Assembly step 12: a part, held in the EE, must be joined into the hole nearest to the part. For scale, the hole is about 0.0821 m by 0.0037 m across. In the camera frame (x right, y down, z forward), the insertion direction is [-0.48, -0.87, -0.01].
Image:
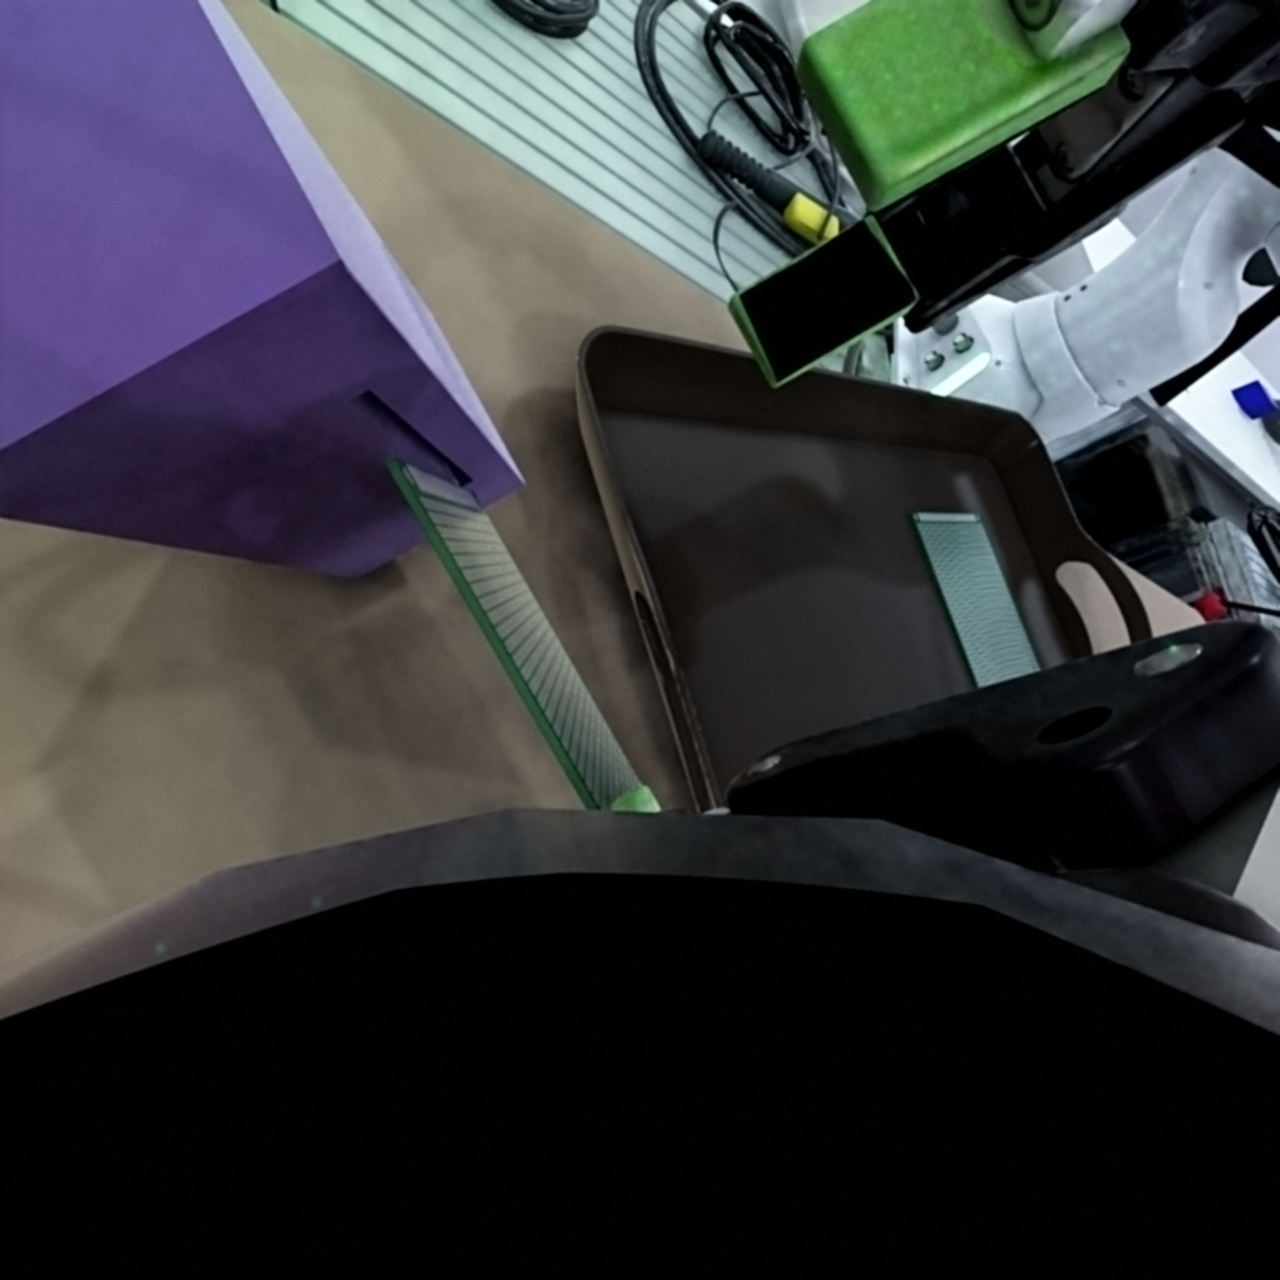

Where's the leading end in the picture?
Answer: (439, 479)
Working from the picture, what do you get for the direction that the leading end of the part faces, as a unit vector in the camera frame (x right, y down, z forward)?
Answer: [-0.49, -0.87, -0.11]
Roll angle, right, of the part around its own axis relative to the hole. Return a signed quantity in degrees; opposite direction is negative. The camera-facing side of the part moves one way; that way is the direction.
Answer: -0.3
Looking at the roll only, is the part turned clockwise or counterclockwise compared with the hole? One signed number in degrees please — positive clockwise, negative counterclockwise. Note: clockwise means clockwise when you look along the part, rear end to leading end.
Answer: -0.3
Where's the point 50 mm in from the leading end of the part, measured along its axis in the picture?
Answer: (566, 701)
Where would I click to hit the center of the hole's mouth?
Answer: (425, 450)
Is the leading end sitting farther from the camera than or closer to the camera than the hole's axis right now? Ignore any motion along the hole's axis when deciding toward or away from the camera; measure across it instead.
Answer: closer
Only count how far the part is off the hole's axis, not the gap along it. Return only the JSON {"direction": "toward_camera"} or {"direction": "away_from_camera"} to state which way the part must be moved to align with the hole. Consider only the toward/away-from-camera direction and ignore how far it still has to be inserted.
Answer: {"direction": "away_from_camera"}
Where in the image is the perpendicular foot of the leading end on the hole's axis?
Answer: (445, 485)
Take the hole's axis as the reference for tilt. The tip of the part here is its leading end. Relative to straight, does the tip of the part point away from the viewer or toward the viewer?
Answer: toward
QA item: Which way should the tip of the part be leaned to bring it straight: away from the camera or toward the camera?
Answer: The tip should be leaned 5.6° away from the camera.
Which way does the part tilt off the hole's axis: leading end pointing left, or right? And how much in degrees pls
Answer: left, 1.0 deg
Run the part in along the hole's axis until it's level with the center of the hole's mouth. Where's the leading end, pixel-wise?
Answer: (419, 443)
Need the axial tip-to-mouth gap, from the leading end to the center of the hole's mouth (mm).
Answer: 8.1 mm
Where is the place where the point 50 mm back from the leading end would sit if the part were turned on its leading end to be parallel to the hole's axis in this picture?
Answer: (564, 704)
